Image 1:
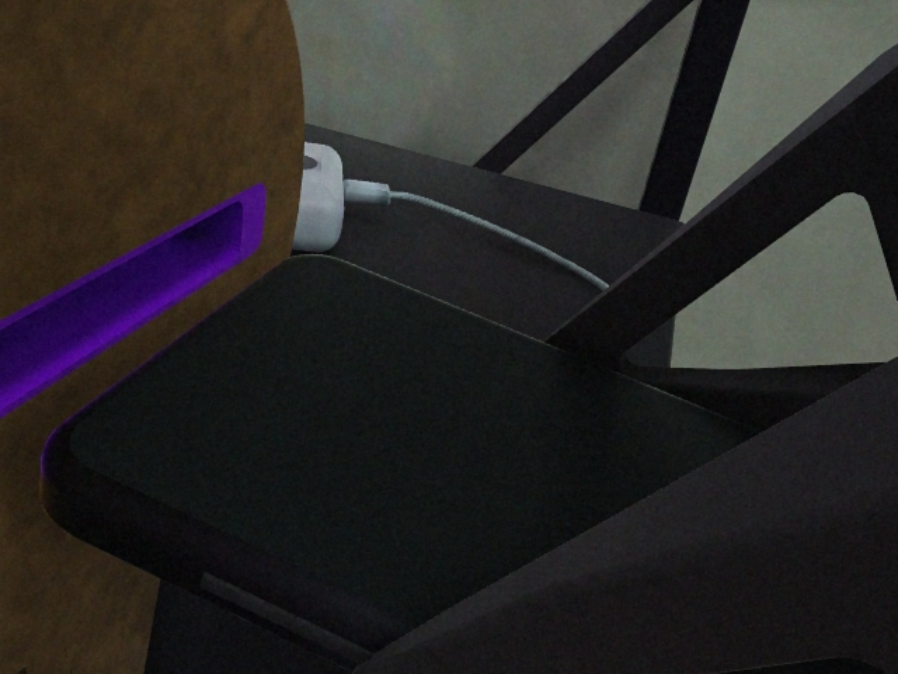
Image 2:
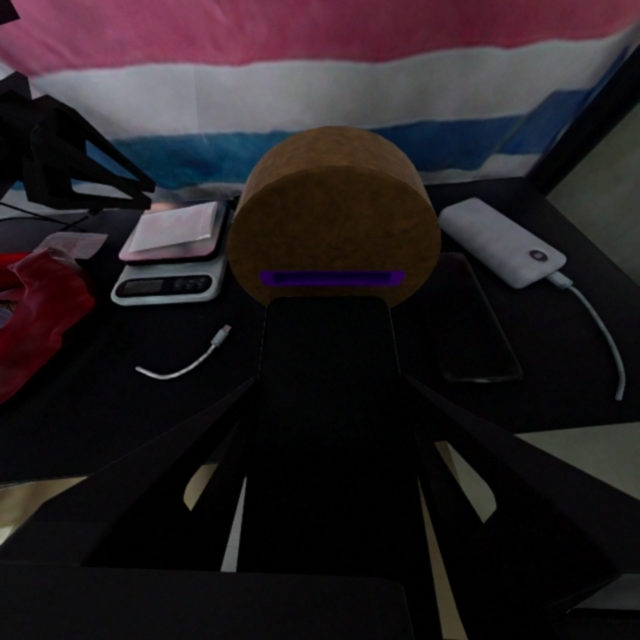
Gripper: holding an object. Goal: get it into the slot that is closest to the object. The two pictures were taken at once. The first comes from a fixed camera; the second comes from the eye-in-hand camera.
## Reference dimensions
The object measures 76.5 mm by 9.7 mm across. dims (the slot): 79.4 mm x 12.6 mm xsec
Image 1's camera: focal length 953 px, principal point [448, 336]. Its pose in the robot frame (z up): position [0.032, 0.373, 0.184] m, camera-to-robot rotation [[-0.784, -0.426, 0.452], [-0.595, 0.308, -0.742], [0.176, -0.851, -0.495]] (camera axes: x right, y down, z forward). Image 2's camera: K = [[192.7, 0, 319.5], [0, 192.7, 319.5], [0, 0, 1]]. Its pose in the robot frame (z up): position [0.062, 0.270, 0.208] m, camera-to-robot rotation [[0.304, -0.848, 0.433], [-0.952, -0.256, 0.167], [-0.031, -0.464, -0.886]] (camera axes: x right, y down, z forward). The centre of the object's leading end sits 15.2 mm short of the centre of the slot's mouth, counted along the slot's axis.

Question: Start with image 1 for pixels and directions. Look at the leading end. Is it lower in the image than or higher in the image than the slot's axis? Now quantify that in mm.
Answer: Lower, 2.2 mm
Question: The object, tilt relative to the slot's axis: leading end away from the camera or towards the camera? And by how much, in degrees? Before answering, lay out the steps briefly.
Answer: Leading end at [183, 347]
50 mm back along its center line: [486, 479]
If it were straight, that would be at [491, 460]
The difference has a component of 2.9 px away from the camera
At about 0.93 px/mm, that's 2.9 / 0.93 = 3.1 mm
Its back end leans asin(3.1 / 50) = 4° that way, so its leading end points towards the camera
Answer: Towards, 4°
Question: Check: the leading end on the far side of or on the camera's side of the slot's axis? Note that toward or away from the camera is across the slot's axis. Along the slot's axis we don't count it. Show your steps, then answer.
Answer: Image 1: leading end at [183, 347], slot at [111, 305]
Image 2: leading end at [326, 298], slot at [331, 278]
Let g be the gap along the axis, d the offset away from image 1's camera, and s the offset downward in image 1
s ≈ 2.2 mm
In image 1 it looks 11.9 mm out along the axis: 0.85 g + 0.52 d = 11.9
In image 2 it looks -3.0 mm across the axis (right is positive): 0.79 d - 0.62 s = -3.0
Solving: g = 15.3 mm, d = -2.1 mm
Answer: Camera's side
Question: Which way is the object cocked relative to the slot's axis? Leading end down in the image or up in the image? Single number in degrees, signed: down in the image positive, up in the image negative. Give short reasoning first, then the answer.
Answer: Leading end at [183, 347]
50 mm back along its center line: [486, 479]
If it were straight, that would be at [491, 460]
The difference has a component of 19.7 px down in the image
At about 7.09 px/mm, that's 19.7 / 7.09 = 2.8 mm
Its back end leans asin(2.8 / 50) = 3° that way, so its leading end points up in the image
Answer: -3
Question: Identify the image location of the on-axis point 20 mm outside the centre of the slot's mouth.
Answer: [221, 345]
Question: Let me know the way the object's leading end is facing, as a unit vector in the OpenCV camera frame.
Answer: [-0.91, -0.38, 0.16]
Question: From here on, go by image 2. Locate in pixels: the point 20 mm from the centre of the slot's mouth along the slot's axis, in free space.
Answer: [331, 303]
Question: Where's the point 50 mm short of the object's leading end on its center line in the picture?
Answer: [328, 378]
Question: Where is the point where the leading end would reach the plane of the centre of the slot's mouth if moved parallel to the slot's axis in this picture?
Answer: [326, 279]
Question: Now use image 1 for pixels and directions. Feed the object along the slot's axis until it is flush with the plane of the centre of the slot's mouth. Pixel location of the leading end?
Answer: [98, 315]
